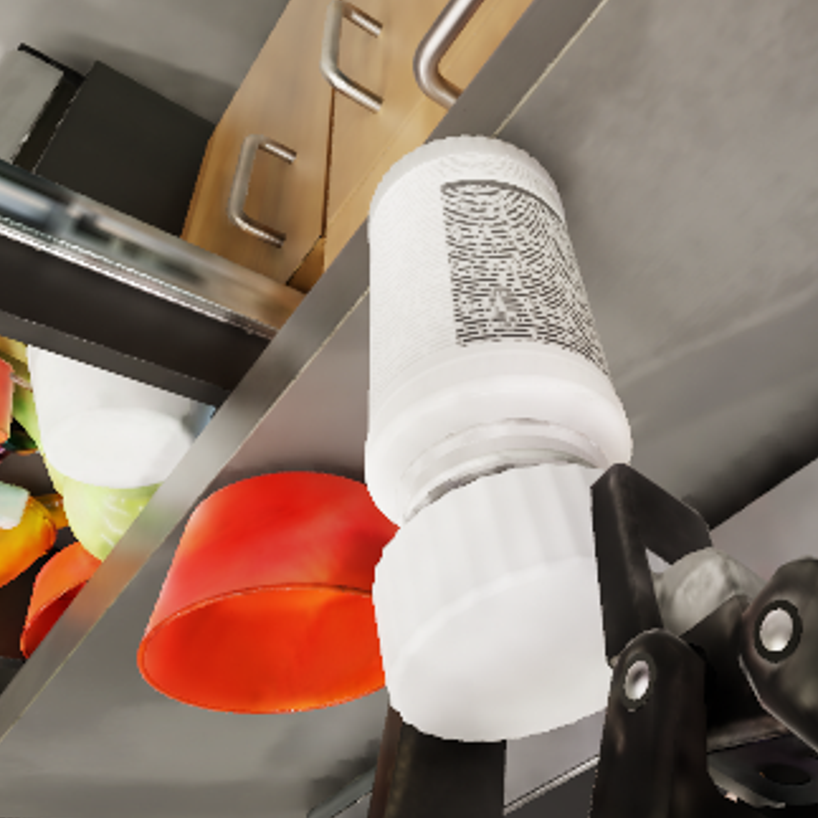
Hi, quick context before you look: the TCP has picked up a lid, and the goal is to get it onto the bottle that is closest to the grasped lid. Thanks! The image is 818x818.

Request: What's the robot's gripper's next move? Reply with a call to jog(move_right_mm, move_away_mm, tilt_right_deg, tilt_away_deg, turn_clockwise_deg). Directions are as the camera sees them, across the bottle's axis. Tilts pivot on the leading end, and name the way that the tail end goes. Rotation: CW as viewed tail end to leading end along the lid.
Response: jog(-0.6, -0.4, -6, 5, 0)
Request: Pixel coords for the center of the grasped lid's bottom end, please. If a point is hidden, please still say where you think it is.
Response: (517, 563)
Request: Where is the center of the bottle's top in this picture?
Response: (510, 533)
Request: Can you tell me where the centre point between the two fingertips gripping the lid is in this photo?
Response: (543, 579)
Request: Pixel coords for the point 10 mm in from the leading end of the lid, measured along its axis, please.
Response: (531, 611)
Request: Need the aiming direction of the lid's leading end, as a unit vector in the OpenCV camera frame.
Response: [-0.27, -0.59, 0.76]
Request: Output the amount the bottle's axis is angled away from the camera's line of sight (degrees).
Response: 58.5°
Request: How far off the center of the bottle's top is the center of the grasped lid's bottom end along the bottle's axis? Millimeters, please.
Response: 6.0 mm
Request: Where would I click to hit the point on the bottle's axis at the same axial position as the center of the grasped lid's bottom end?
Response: (514, 562)
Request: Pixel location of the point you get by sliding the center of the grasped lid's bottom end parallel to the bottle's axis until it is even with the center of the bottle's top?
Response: (513, 534)
